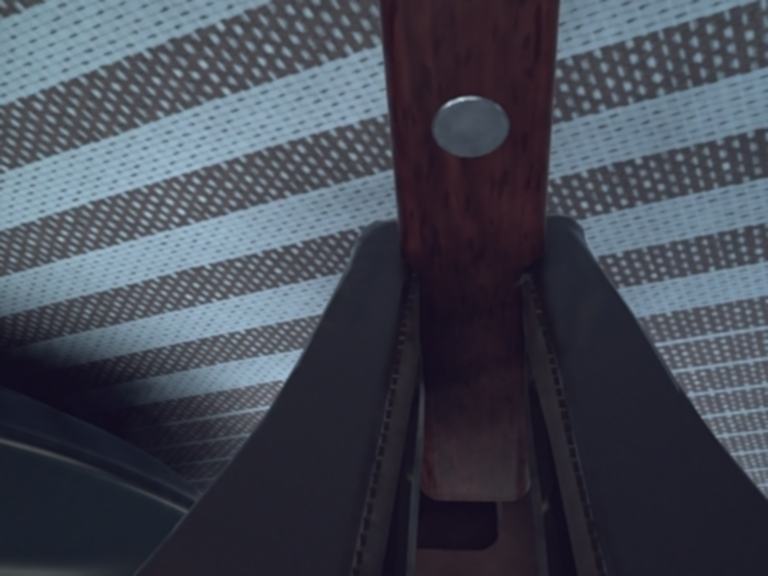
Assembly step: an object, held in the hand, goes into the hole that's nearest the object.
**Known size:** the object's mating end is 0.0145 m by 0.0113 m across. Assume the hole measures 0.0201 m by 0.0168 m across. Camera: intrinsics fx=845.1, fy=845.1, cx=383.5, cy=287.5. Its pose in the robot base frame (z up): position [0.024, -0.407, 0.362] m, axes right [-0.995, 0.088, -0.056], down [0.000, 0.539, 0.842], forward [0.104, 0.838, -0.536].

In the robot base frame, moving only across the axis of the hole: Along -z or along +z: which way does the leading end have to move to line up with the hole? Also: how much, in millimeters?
0.5 mm -z
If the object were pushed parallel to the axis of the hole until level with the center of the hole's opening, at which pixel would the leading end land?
(474, 495)
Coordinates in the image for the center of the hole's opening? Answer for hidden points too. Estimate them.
(432, 491)
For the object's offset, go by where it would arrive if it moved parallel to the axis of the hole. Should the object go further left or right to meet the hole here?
left
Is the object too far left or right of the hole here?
right
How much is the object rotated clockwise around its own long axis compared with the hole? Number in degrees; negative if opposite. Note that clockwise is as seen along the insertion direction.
-1
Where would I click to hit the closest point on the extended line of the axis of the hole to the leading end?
(429, 465)
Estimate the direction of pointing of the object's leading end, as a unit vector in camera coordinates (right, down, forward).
[0.09, 0.65, 0.76]
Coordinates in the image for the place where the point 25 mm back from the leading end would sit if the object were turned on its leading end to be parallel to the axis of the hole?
(474, 388)
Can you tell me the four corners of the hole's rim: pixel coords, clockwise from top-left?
(368, 436), (500, 438), (502, 551), (360, 546)
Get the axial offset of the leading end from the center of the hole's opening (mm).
10.5
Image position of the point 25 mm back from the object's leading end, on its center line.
(473, 362)
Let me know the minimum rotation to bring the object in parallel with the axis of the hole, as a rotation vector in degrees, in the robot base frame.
[-8, 0, 0]
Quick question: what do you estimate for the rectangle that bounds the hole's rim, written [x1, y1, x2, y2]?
[360, 436, 502, 551]
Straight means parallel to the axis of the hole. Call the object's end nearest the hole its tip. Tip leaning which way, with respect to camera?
Toward the camera.
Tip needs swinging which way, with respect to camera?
Away from the camera.
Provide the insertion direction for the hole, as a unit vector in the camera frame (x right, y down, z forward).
[0.09, 0.54, 0.84]
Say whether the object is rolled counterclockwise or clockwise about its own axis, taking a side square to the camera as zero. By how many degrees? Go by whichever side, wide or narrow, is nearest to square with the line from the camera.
0°
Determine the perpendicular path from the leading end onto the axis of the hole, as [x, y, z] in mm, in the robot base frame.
[6.1, 0.0, -0.5]
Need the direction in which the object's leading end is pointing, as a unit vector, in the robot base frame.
[-0.01, 0.99, 0.14]
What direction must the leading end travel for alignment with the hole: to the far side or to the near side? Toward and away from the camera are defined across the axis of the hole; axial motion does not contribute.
far side
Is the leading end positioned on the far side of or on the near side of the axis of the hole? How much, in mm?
0.9 mm to the near side
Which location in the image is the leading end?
(474, 470)
